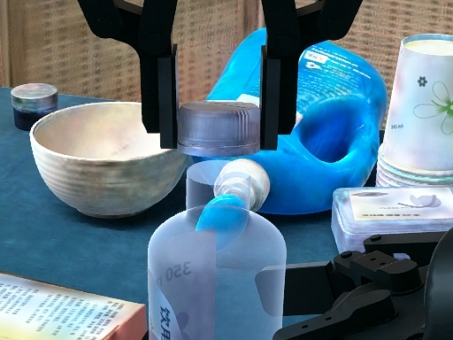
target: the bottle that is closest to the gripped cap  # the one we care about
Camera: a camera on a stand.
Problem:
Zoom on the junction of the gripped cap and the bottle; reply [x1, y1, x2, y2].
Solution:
[140, 90, 270, 220]
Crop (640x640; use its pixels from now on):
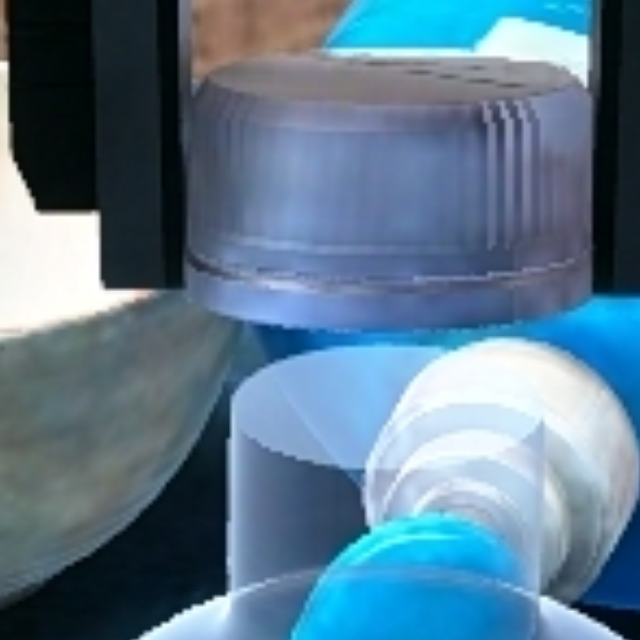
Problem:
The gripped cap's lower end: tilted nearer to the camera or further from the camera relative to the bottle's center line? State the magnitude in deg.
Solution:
nearer, 11 degrees
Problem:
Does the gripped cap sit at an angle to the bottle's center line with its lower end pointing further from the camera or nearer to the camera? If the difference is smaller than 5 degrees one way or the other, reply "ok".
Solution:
nearer
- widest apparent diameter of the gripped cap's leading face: 410 px
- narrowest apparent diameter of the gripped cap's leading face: 79 px
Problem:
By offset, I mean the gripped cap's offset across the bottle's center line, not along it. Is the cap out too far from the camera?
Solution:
Yes
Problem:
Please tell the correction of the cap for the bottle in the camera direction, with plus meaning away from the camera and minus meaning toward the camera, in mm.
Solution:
-4.9 mm
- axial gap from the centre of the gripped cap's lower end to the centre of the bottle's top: 7.7 mm
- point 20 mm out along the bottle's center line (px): (388, 169)
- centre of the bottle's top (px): (387, 405)
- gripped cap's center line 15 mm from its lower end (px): (390, 105)
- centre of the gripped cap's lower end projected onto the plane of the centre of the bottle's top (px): (389, 381)
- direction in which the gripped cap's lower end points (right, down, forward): [0.00, 0.98, 0.21]
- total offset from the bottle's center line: 4.9 mm
